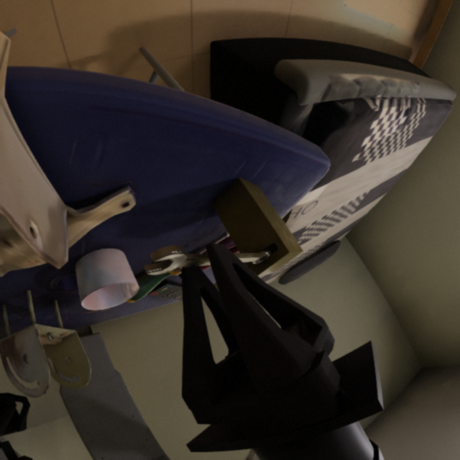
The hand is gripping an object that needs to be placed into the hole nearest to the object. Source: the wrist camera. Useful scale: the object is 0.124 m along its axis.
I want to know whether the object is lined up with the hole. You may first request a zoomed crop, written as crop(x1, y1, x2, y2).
crop(210, 200, 310, 300)
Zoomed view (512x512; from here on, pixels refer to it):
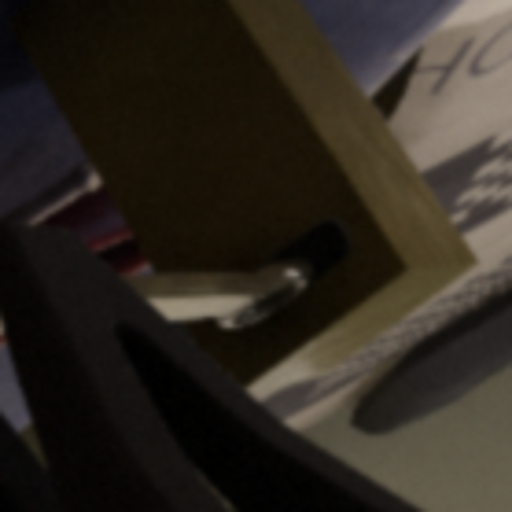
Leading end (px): (286, 292)
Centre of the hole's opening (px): (295, 267)
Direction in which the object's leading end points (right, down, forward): [0.56, 0.07, 0.83]
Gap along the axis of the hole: 0.6 mm
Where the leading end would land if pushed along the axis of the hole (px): (288, 291)
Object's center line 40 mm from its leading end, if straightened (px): (164, 303)
